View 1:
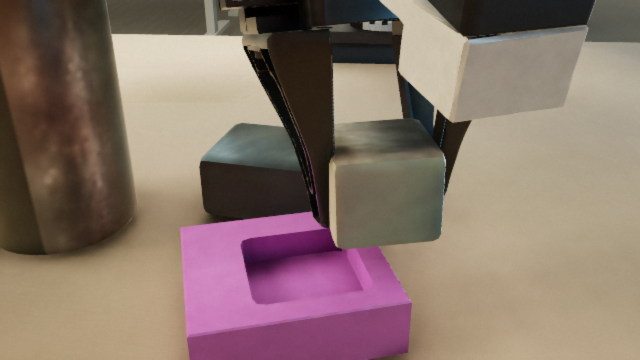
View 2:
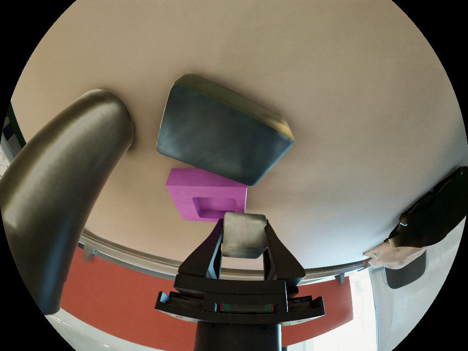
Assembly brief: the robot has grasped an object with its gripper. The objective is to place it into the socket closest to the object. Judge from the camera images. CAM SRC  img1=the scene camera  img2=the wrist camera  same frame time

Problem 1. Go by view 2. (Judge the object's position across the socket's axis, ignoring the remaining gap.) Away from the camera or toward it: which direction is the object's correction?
Away from the camera.
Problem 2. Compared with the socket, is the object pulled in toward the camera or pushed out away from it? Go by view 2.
Pulled in
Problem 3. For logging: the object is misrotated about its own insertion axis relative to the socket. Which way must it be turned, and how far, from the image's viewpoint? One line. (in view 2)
counterclockwise 6 degrees
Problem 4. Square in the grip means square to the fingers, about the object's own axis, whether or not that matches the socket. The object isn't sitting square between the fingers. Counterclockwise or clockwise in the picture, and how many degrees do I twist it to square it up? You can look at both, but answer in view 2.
Counterclockwise, 8°
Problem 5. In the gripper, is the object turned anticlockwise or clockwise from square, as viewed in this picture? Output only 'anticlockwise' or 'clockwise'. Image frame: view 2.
clockwise
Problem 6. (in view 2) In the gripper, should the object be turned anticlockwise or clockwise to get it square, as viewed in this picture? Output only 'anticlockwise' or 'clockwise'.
anticlockwise
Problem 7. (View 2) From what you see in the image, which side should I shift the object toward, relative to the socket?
The left
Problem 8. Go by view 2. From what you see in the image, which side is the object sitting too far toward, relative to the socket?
The right
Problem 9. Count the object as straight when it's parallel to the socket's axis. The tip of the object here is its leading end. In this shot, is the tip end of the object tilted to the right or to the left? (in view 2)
It's tilted to the right.
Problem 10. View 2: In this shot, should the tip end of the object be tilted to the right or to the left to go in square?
It should be tilted to the left.
